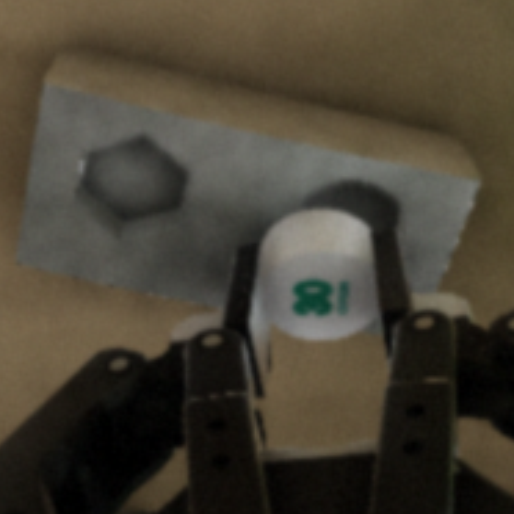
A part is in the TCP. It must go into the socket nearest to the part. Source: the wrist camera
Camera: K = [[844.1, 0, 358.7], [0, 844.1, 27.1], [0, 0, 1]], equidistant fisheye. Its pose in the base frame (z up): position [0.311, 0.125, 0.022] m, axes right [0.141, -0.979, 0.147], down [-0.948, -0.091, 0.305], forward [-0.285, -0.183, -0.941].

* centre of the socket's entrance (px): (346, 234)
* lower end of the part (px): (319, 256)

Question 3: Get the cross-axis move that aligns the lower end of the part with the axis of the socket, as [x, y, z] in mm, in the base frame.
[3.9, -6.9, 0.0]
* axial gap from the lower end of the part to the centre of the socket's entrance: 5.0 mm

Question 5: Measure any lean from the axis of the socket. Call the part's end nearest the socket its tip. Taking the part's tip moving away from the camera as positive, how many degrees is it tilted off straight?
-6°

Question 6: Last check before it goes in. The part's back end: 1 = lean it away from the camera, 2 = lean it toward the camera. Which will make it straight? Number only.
2
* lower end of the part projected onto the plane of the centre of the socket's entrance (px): (317, 245)

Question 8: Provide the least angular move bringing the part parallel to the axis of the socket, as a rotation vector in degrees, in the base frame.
[3, 7, 0]

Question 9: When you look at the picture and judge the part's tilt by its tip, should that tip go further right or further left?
The tip should go further left.

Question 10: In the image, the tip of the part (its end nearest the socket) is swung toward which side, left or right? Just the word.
right

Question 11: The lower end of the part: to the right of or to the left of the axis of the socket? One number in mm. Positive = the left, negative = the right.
7.8

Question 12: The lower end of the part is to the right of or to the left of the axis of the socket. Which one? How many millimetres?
left, 7.8 mm

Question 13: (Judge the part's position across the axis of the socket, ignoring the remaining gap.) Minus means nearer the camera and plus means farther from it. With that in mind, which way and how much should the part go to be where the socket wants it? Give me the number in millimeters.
-1.6 mm

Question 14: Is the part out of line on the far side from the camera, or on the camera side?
On the far side from the camera, 1.6 mm.
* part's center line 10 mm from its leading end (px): (321, 282)

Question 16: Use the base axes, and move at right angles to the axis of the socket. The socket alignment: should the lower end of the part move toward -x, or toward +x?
+x
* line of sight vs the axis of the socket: 33°

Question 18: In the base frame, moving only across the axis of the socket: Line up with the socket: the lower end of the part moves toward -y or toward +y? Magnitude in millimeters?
-y, 6.9 mm
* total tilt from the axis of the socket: 7°
